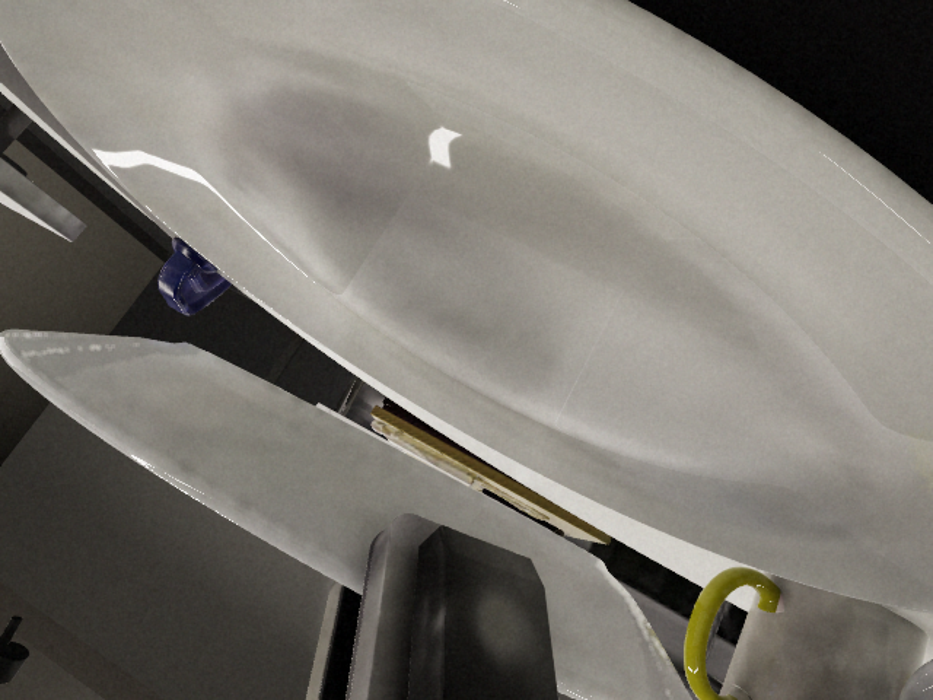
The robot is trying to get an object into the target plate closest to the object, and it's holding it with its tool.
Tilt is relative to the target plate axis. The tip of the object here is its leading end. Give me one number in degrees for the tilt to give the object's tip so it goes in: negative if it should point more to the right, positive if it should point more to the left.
-2°
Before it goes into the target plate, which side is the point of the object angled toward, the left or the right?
It's angled toward the left.
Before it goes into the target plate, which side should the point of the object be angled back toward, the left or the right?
It should be angled back toward the right.
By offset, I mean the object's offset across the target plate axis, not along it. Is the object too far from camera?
Yes
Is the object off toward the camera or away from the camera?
away from the camera
